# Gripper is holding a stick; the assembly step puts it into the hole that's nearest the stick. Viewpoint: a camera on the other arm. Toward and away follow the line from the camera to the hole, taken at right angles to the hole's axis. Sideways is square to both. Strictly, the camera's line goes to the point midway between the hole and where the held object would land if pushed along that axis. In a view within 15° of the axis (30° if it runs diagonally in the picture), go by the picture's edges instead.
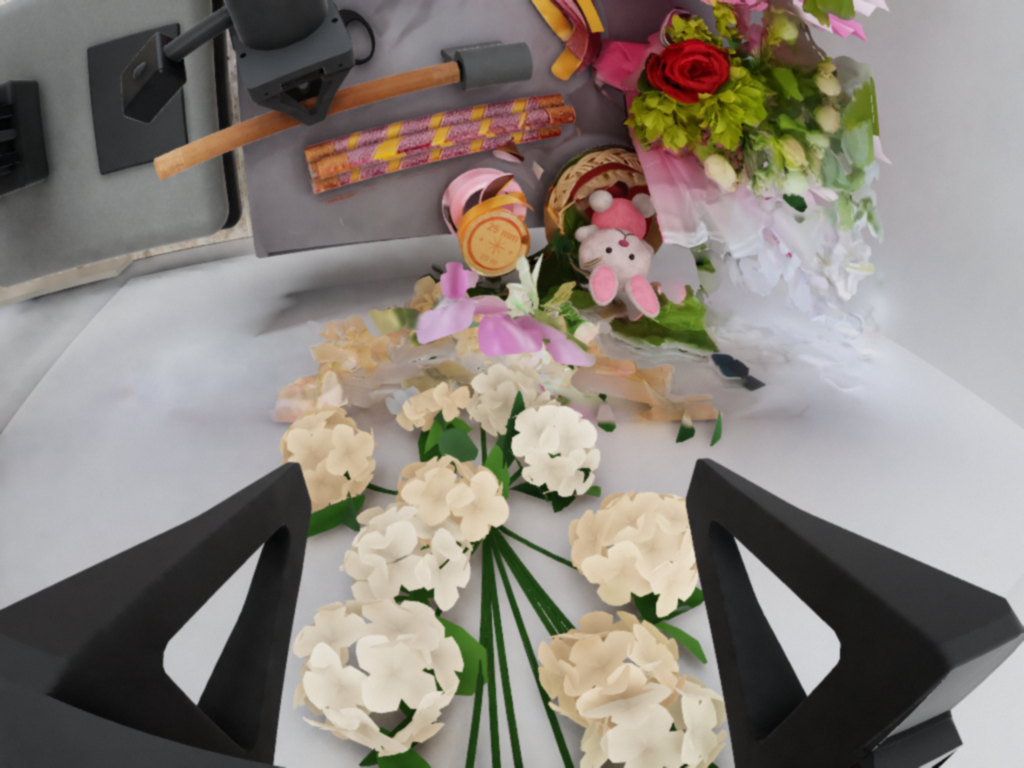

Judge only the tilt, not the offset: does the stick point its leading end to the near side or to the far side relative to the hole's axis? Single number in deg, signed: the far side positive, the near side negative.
7

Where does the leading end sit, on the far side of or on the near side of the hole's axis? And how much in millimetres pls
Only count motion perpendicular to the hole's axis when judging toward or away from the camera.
Unclear from this view: probably between 11.0 mm to the near side and 4.0 mm to the far side. A closer look or another angle would help.

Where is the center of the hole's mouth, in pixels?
[460, 70]

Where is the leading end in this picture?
[456, 71]

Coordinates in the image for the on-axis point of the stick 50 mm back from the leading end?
[397, 84]

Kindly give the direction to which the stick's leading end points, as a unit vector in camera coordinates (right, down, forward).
[0.88, -0.39, 0.27]

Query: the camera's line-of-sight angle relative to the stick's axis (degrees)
69°

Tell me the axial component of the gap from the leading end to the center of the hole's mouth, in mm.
4.2 mm

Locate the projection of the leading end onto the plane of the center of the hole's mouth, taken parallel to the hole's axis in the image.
[461, 70]
